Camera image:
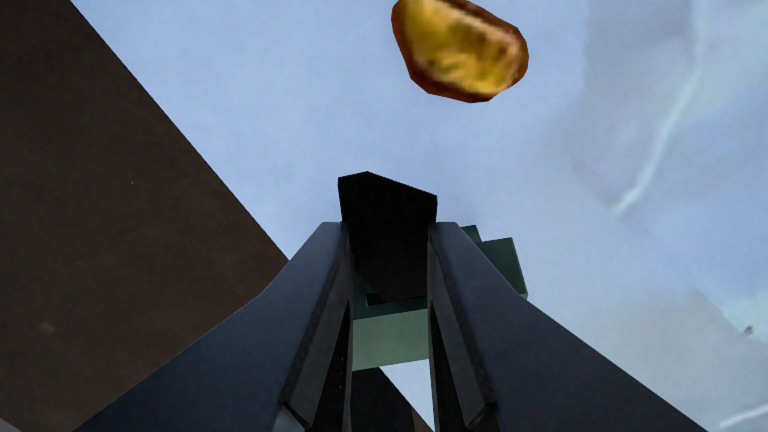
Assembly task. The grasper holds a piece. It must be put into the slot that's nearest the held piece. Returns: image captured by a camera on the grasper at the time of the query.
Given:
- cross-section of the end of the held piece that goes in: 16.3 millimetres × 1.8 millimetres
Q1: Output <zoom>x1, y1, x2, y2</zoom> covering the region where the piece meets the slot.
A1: <zoom>300, 120, 530, 350</zoom>
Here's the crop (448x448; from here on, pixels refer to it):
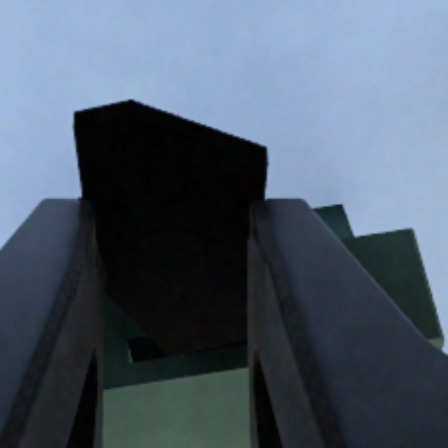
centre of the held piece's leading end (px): (195, 348)
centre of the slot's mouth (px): (207, 338)
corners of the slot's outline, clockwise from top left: (126, 339), (283, 314), (288, 338), (130, 362)
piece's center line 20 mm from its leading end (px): (166, 233)
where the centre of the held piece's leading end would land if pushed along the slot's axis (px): (197, 359)
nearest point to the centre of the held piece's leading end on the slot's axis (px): (205, 326)
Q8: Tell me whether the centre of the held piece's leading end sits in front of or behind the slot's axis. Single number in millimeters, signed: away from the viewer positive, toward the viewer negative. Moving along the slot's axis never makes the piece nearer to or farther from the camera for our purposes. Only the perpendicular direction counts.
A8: -2.4
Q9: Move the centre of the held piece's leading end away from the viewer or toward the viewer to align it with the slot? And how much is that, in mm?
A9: away, 2.4 mm
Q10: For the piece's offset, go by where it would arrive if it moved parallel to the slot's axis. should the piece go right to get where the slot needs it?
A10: yes
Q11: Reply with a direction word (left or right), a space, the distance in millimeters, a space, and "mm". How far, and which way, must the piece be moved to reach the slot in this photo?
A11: right 1.3 mm
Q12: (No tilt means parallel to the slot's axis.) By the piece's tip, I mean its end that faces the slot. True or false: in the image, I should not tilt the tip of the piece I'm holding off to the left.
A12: False
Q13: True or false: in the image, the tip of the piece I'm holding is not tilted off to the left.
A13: True
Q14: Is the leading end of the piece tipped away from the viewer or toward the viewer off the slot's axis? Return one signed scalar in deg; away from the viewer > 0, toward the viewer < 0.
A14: -8
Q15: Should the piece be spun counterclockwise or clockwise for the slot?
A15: Counterclockwise
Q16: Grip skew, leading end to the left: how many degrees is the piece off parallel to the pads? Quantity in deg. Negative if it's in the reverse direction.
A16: -8
